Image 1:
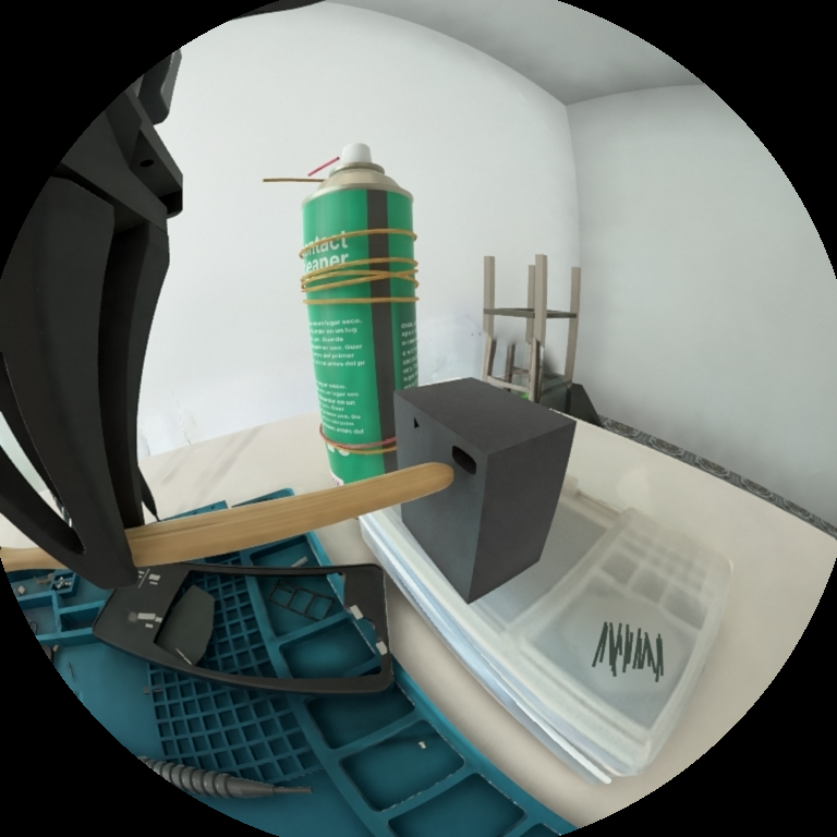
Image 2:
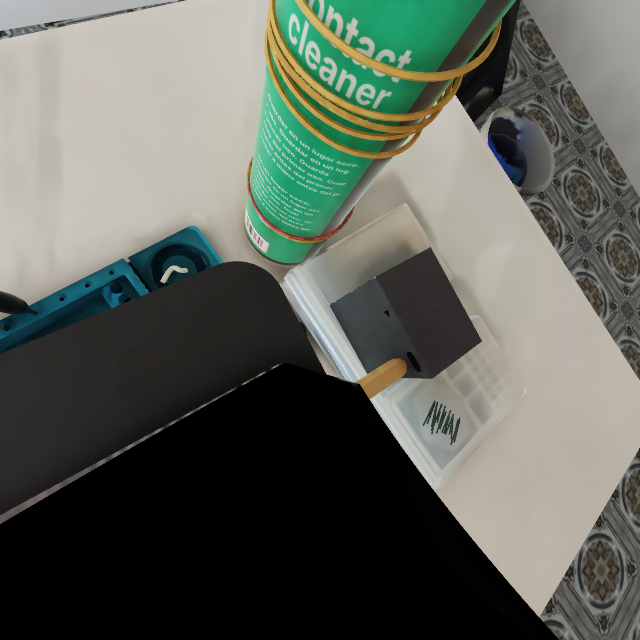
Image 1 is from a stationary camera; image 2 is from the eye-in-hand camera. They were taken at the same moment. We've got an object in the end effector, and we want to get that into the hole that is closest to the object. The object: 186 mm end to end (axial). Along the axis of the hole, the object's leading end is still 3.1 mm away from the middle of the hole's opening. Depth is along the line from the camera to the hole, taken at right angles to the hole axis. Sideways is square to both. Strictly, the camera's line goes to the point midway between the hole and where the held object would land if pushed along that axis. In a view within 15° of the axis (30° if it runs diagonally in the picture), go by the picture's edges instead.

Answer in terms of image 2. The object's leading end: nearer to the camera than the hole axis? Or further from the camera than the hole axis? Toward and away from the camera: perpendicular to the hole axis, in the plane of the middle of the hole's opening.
further
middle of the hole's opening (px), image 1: (463,459)
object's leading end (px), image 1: (450,470)
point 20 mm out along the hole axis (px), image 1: (395,481)
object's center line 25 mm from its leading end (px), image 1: (363,496)
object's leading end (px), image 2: (404,363)
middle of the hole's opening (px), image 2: (413,361)
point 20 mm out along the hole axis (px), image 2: (383,383)
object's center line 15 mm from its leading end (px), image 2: (381,377)
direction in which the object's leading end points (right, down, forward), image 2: [0.83, -0.43, 0.35]
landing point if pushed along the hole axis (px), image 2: (409,359)
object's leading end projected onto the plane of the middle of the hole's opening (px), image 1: (460,467)
